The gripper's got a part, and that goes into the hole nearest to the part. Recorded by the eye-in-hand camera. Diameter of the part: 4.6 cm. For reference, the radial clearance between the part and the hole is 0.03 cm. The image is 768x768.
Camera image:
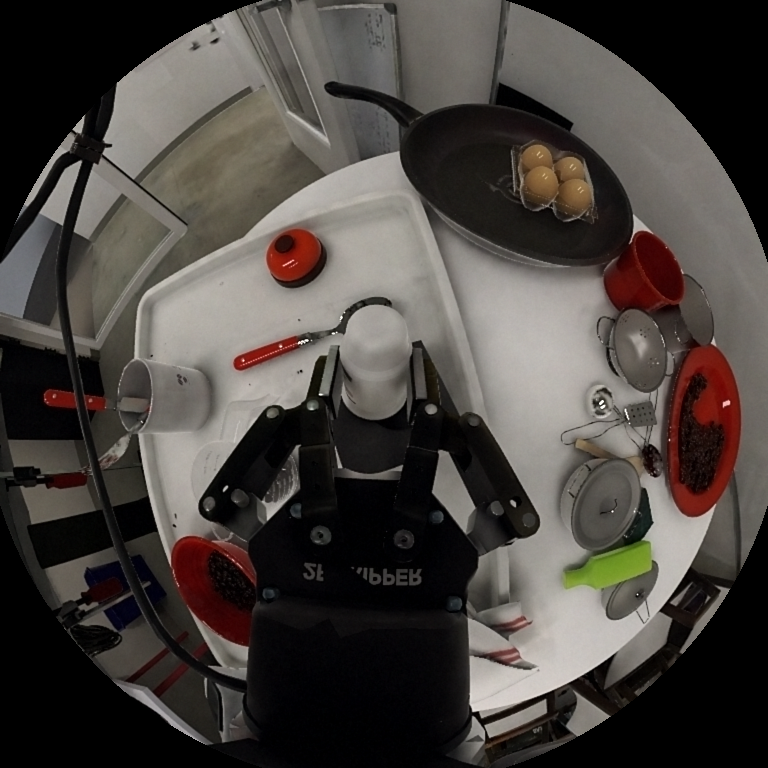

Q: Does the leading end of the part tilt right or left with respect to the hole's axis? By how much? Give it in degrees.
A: 0°
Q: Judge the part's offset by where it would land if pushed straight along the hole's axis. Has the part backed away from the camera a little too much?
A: Yes
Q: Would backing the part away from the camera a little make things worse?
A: Yes
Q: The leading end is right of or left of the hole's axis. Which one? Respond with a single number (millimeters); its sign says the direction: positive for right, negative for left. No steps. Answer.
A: -16.5
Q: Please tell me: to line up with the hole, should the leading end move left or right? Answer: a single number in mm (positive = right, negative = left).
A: 16.5
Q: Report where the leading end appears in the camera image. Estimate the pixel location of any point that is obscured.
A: [374, 388]
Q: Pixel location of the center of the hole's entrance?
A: [397, 397]
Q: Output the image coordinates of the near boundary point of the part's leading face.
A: [370, 419]
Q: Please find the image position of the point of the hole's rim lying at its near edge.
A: [394, 430]
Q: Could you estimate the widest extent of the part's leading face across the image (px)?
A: 67
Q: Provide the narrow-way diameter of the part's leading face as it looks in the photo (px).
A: 60
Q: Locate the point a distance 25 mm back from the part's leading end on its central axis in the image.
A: [375, 370]
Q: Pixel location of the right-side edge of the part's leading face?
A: [407, 391]
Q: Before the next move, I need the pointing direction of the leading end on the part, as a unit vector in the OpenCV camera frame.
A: [-0.05, 0.45, 0.89]
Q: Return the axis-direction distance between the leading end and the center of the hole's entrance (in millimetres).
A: 2.5
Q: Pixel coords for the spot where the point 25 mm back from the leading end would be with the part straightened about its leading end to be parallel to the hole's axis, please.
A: [374, 370]
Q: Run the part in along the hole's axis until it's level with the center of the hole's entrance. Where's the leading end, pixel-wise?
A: [374, 389]
